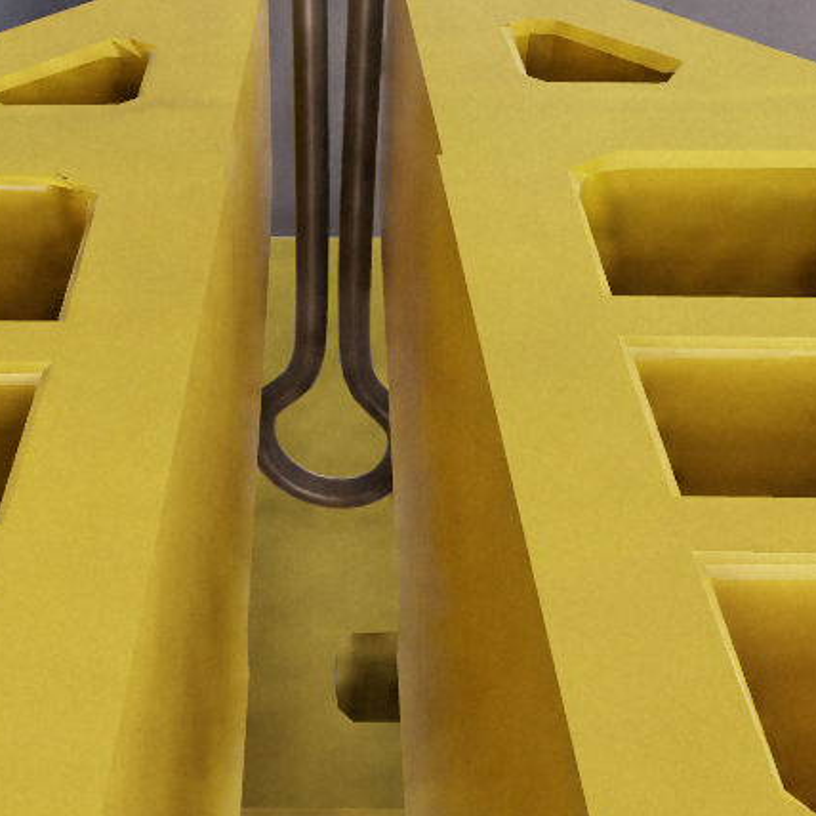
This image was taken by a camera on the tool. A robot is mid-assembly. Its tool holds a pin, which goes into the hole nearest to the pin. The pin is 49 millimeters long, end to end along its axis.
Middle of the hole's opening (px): x=448, y=674
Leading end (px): x=329, y=505
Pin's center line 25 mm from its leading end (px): x=335, y=33
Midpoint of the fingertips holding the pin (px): x=337, y=102
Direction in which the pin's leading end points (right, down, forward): [0.01, 0.76, 0.65]
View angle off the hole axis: 28 degrees
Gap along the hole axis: 15.5 mm
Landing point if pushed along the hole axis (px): x=327, y=659
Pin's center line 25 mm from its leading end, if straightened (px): x=334, y=158
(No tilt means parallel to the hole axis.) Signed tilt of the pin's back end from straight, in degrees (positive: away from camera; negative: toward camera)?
+18°
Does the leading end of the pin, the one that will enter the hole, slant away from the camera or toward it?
toward
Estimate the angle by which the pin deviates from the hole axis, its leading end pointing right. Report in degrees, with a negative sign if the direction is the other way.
1
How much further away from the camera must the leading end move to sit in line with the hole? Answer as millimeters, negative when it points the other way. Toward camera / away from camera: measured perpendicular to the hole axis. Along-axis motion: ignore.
-0.4
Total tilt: 18 degrees
